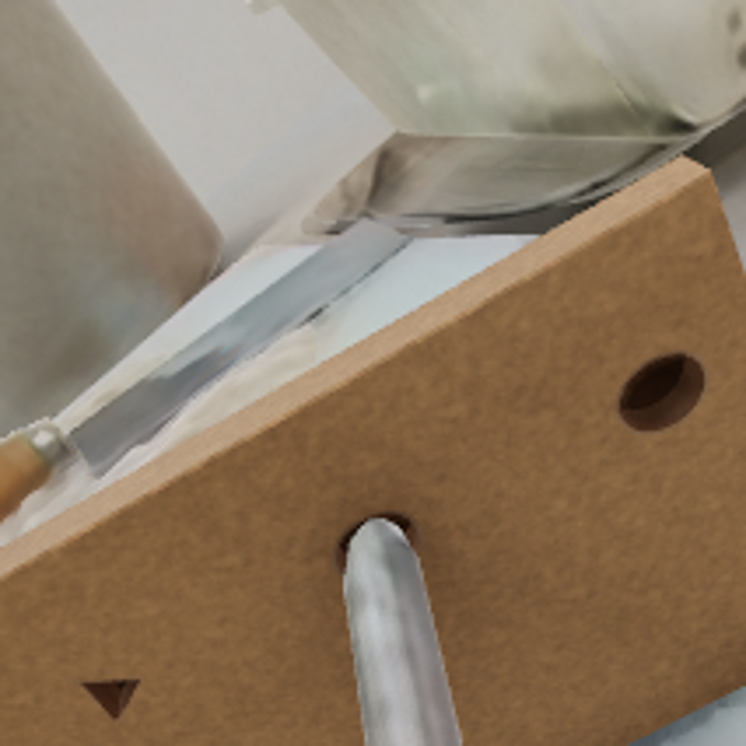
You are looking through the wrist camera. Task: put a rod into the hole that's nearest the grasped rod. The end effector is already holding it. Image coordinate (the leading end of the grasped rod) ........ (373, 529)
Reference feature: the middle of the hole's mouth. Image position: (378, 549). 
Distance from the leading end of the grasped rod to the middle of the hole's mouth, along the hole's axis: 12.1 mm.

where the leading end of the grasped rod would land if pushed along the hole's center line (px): (367, 502)
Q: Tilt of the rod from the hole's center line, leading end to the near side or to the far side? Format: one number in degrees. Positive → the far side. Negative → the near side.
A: -10
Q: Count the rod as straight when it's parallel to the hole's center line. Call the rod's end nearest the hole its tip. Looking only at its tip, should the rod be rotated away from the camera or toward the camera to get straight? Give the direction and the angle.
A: Away from the camera, 10°
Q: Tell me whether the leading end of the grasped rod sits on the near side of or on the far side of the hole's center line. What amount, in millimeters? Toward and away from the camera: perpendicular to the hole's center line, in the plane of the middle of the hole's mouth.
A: near side, 10.4 mm
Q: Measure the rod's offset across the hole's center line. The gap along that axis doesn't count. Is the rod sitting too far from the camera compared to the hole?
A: No
